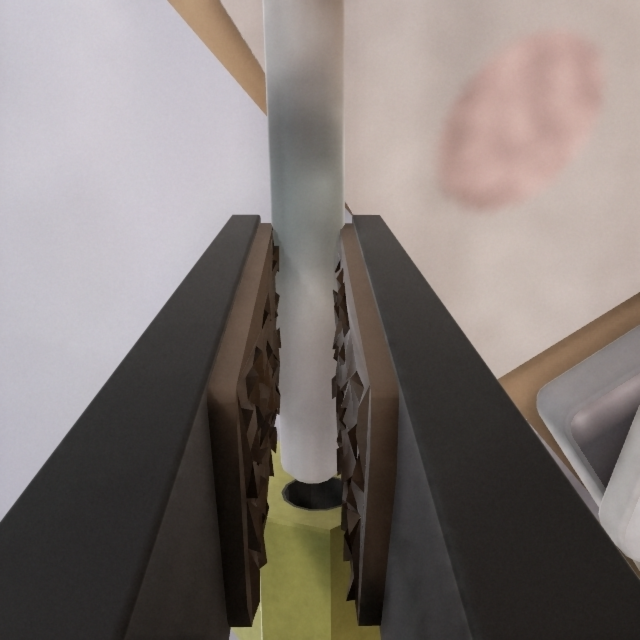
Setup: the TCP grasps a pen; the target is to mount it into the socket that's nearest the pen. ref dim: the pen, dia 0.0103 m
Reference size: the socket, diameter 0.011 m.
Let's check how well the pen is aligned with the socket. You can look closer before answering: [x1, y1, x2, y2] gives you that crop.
[180, 270, 530, 620]
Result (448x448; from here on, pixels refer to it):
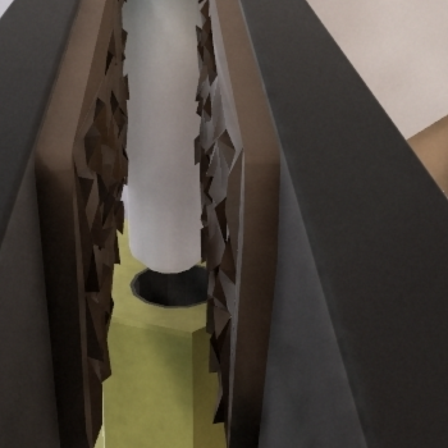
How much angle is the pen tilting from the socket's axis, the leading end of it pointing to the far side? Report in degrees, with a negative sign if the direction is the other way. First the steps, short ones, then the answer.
If it were straight, the pen would be seen about 64° from end-on
It's seen about 57° from end-on
Its tail end leans 64 - 57 = 7° to the near side, so its leading end points to the far side
=> +7
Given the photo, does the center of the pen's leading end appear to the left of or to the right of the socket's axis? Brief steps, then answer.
Leading end at [170, 259], socket at [176, 283]
Gap along the axis ≈ 3.5 mm
Pushed straight in, it lands at [170, 284]
Its miss has a component of 6.0 px left
Scale that way ≈ 7.87 px/mm
Offset = 6.0 / 7.87 = 0.8 mm
=> left
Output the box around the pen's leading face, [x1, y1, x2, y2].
[133, 239, 207, 280]
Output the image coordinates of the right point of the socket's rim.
[219, 283]
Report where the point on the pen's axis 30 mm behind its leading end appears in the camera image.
[165, 28]
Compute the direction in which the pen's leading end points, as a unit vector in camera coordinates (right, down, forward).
[0.01, 0.96, 0.29]
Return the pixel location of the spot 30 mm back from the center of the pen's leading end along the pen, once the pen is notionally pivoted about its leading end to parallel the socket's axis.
[167, 22]
